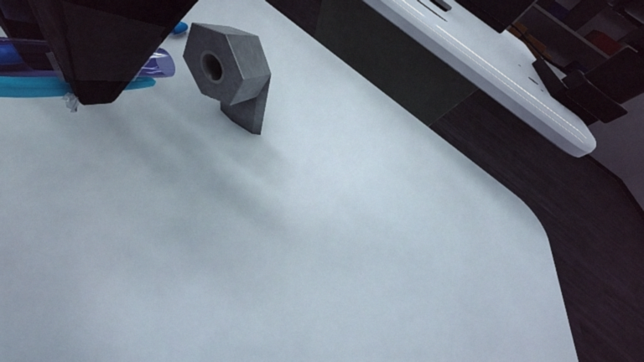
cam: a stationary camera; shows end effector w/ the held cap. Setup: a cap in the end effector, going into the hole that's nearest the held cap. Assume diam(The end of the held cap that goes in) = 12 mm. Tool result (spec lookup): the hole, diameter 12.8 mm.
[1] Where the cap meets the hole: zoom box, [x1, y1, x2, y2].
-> [110, 0, 230, 120]
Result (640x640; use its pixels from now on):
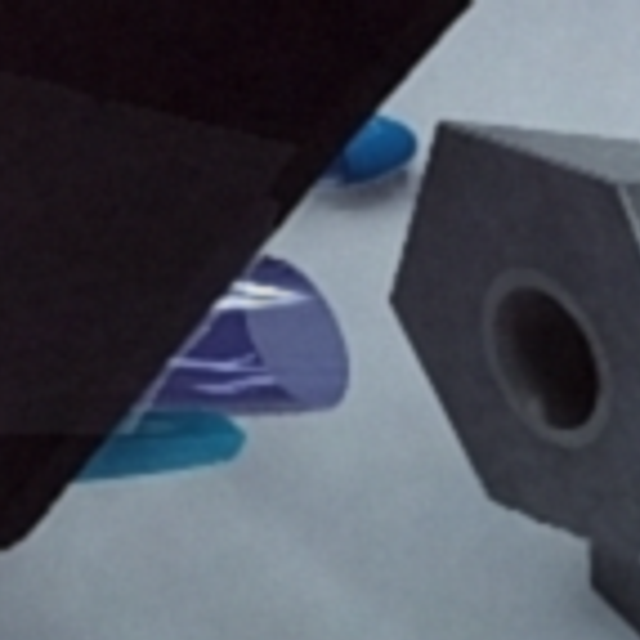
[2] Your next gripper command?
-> Swing the cap's rear end 4° down in the image and 2° farther from the camera, pivoting on its leading end. Move the cap 4 mm down in the image and 7 mm closer to the camera. Then guide it straight in.
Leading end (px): x=294, y=337
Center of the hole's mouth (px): x=545, y=360
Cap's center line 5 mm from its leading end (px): x=236, y=336
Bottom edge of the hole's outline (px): x=568, y=430
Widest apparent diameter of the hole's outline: 152 px
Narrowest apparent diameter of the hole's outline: 89 px
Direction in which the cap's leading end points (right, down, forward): [0.32, -0.47, 0.82]
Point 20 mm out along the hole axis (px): x=368, y=379
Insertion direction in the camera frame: [0.35, -0.53, 0.77]
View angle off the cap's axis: 53°
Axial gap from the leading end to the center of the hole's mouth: 20 mm
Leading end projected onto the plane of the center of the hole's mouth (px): x=481, y=324
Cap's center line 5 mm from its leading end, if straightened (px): x=237, y=341
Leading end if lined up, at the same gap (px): x=368, y=379
